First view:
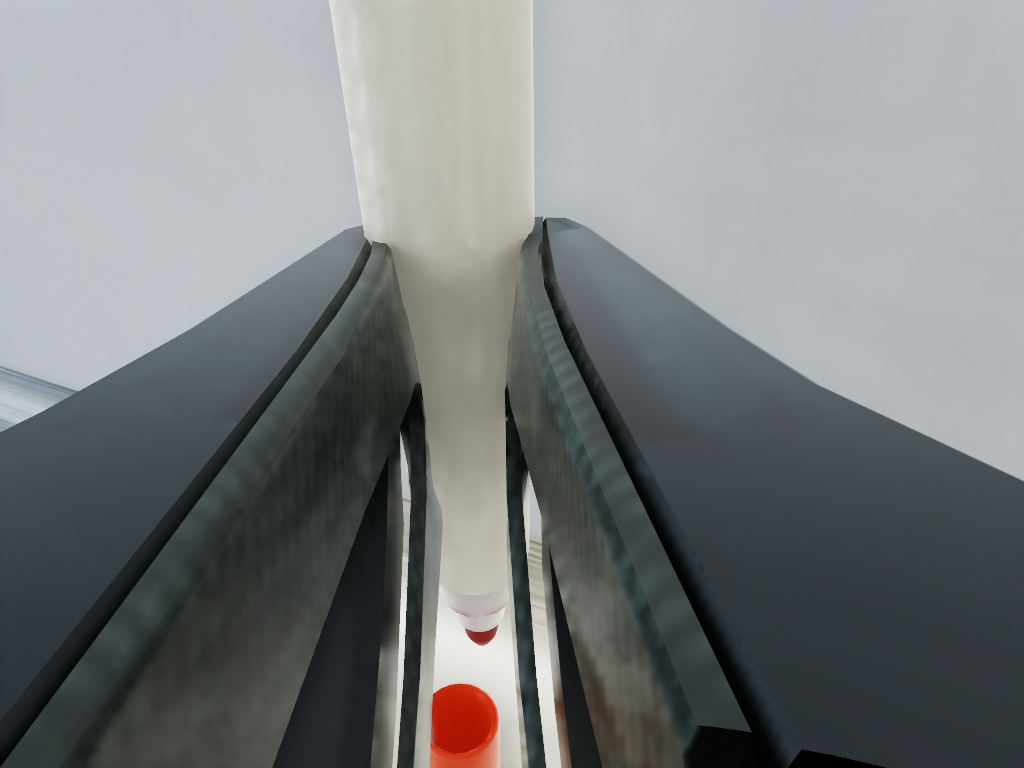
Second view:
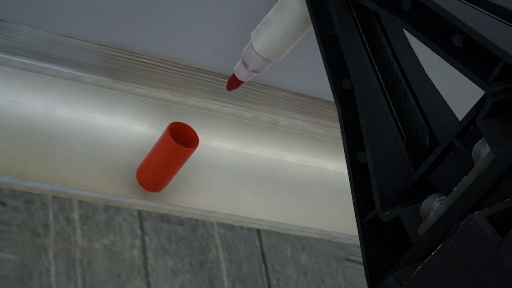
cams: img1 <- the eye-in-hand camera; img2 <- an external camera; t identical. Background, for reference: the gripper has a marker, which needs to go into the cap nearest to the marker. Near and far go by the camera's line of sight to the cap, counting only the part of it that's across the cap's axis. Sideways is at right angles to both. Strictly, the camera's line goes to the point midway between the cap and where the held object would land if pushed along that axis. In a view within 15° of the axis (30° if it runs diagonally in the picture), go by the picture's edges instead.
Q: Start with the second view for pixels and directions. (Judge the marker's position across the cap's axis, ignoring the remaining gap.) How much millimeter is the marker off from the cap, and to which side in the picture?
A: 2 mm to the right
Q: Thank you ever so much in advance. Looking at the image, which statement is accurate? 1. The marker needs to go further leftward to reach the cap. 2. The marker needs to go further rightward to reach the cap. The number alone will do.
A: 1
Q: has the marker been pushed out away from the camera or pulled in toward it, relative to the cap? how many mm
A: pushed out away from the camera, 3 mm
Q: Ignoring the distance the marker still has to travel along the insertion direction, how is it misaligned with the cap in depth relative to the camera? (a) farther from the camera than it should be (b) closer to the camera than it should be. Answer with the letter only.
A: a
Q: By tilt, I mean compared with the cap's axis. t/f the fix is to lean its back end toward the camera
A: false
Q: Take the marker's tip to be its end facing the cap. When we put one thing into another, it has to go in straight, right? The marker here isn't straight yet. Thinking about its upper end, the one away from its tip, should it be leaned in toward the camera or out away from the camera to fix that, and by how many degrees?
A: Out away from the camera, 2 degrees.
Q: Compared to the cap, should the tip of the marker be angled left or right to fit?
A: Right.
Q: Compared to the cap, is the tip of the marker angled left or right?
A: Left.
